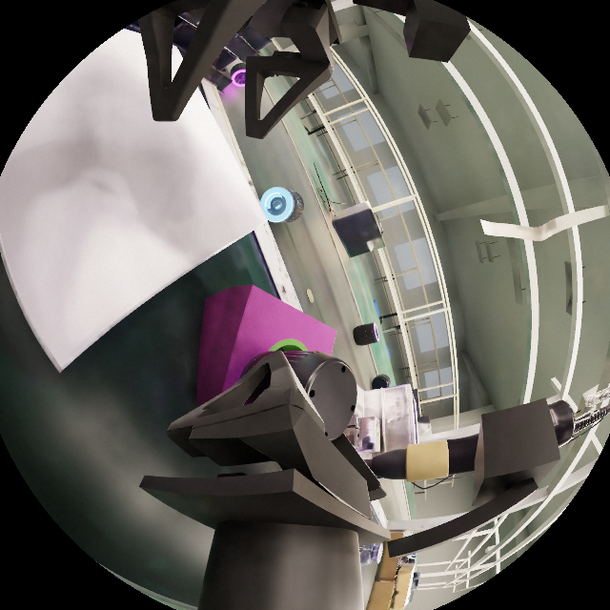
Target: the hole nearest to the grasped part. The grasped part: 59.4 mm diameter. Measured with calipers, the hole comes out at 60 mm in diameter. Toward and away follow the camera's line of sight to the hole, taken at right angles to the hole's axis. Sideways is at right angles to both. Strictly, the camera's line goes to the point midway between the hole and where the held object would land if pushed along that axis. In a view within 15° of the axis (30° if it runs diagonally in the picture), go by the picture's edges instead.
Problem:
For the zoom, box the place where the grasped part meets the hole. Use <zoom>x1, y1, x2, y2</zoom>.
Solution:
<zoom>130, 280, 380, 530</zoom>
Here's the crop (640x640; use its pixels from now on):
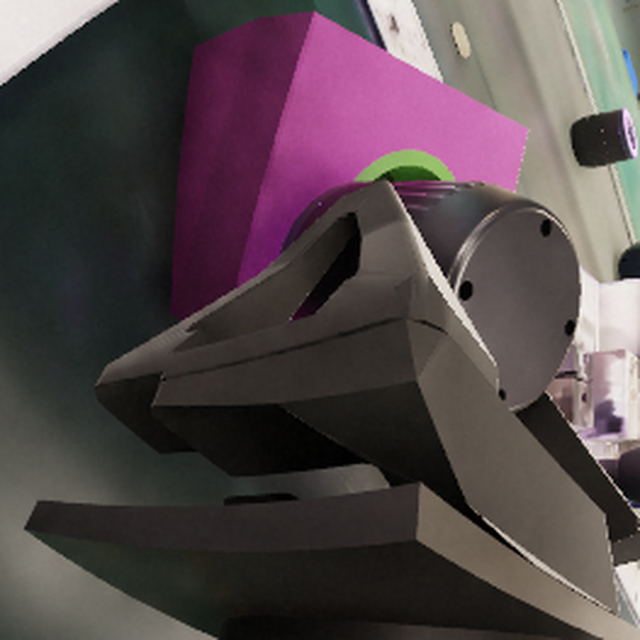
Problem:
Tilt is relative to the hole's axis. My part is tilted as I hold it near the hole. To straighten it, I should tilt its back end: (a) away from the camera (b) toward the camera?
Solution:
a
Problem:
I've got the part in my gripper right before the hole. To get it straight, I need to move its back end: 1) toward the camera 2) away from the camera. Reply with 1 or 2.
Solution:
2
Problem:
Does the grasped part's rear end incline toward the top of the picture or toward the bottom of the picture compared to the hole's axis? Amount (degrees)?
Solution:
Up, 4 degrees
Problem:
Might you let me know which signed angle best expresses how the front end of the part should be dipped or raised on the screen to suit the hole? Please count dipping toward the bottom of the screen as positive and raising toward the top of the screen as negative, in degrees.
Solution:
-4°
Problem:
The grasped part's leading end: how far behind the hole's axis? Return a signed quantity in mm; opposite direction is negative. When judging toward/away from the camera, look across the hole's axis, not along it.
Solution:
-26
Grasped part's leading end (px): (356, 274)
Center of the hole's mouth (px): (402, 250)
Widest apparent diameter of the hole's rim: 170 px
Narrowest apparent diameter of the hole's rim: 116 px
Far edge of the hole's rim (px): (451, 267)
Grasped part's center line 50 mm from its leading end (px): (478, 303)
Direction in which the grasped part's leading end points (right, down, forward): [-0.70, 0.13, 0.71]
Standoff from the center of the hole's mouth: 9 mm
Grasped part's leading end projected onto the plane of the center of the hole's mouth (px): (337, 267)
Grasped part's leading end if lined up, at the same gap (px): (422, 256)
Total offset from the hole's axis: 29 mm
